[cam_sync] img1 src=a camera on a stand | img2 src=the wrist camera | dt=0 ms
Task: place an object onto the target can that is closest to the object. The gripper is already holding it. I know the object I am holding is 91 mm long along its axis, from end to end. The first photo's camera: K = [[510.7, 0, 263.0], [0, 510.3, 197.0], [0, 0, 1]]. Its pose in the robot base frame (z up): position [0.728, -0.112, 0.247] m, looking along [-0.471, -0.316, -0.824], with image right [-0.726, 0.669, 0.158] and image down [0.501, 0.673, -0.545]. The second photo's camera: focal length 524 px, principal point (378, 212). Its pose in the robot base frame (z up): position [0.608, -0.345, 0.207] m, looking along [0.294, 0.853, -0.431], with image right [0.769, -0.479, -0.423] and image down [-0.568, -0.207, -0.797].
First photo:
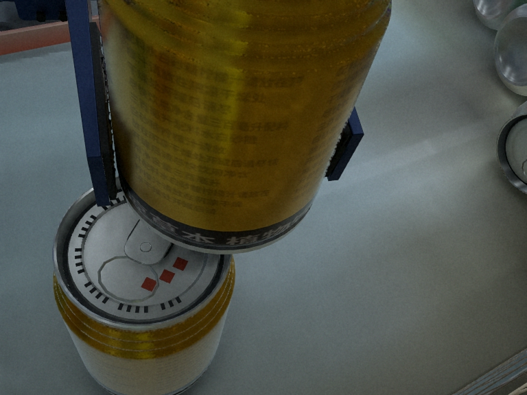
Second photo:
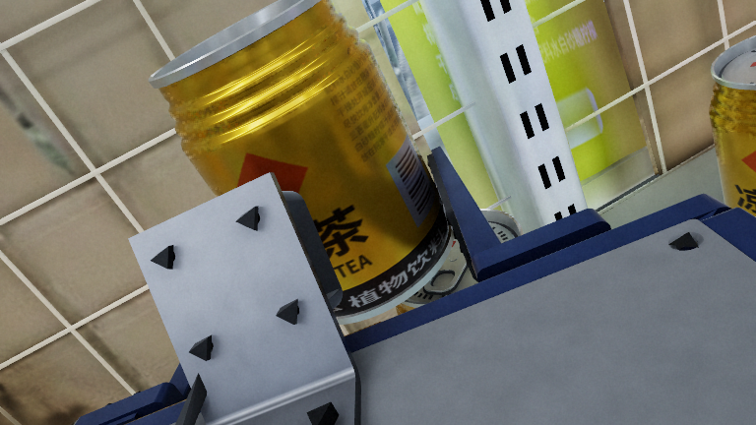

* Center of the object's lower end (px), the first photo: (220, 167)
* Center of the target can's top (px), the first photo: (145, 242)
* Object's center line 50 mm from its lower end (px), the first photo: (238, 45)
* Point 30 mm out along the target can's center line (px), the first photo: (142, 192)
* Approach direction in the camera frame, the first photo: [-0.16, 0.54, 0.82]
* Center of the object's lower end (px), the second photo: (371, 258)
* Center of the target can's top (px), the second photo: (450, 251)
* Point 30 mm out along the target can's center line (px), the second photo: (421, 191)
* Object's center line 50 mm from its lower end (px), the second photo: (305, 146)
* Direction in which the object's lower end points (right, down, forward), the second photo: [0.43, 0.78, 0.46]
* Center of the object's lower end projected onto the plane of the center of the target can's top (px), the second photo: (393, 296)
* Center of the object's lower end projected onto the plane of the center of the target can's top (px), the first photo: (215, 199)

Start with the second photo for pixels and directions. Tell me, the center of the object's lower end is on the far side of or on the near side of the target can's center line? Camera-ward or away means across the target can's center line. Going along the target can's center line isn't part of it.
Near side

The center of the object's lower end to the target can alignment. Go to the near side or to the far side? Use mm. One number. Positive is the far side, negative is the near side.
+9.6

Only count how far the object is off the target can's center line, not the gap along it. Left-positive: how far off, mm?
28.2 mm

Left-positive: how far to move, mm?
-28.2 mm

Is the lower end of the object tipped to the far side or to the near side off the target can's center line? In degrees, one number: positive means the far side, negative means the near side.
+2

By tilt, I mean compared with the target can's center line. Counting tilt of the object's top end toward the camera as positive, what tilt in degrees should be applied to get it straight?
-2°

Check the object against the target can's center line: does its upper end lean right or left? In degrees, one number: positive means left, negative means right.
+1

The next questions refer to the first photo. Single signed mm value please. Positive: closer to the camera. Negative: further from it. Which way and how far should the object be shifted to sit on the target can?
18.6

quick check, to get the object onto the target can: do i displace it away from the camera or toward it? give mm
toward the camera, 18.6 mm
